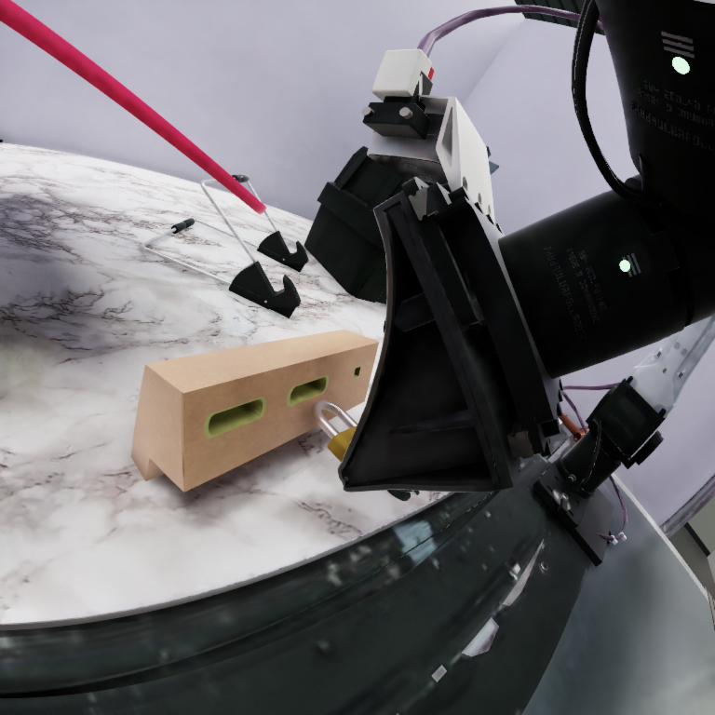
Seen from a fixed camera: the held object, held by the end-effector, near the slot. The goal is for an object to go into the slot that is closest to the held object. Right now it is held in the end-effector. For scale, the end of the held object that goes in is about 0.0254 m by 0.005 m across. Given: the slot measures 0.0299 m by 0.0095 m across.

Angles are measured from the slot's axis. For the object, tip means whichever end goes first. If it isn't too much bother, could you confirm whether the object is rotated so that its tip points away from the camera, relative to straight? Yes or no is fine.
No
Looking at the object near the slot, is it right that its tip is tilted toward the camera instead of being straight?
Yes
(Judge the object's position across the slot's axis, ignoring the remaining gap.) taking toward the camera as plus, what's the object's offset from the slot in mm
-12.2 mm
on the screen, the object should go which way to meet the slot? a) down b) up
b
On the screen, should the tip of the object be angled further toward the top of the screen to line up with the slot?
No
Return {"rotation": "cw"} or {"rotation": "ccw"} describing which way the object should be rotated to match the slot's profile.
{"rotation": "ccw"}
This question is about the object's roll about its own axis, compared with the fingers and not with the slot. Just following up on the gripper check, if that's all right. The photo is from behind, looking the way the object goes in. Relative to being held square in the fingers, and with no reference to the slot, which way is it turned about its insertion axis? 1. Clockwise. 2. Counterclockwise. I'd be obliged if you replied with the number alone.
1
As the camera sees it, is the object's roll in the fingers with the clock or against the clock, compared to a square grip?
with the clock
